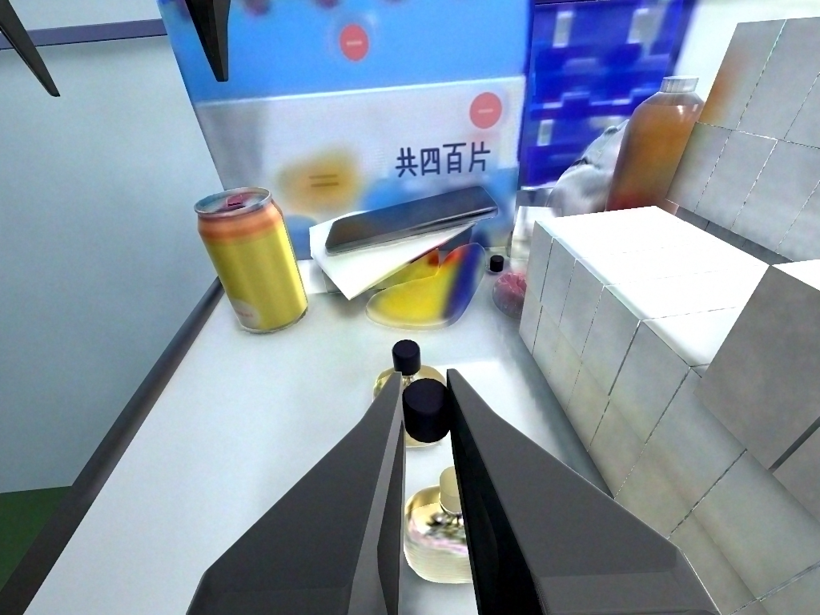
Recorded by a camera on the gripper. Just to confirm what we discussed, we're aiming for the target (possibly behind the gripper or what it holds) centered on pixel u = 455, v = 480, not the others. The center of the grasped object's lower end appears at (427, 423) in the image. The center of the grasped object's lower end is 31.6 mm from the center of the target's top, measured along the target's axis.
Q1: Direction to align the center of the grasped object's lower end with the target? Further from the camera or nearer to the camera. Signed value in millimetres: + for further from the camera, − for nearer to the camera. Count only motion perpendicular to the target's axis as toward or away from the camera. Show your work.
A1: Lower end at (427, 423), target at (455, 480)
Gap along the axis ≈ 31.6 mm
Pushed straight on, it lands at (431, 474)
Its miss has a component of 6.1 px further from the camera
Scale that way ≈ 2.62 px/mm
Offset = 6.1 / 2.62 = 2.3 mm
Answer: -2.3
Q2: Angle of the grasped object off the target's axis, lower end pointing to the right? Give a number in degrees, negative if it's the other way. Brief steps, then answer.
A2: Lower end at (427, 423)
10 mm back along its center line: (426, 402)
If it were straight, that would be at (426, 403)
The difference has a component of 0.2 px to the right
At about 3.25 px/mm, that's 0.2 / 3.25 = 0.1 mm
Its top leans asin(0.1 / 10) = 1° that way, so its lower end points to the left
Answer: -1
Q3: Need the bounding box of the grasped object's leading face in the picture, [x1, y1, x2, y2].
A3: [404, 404, 451, 444]
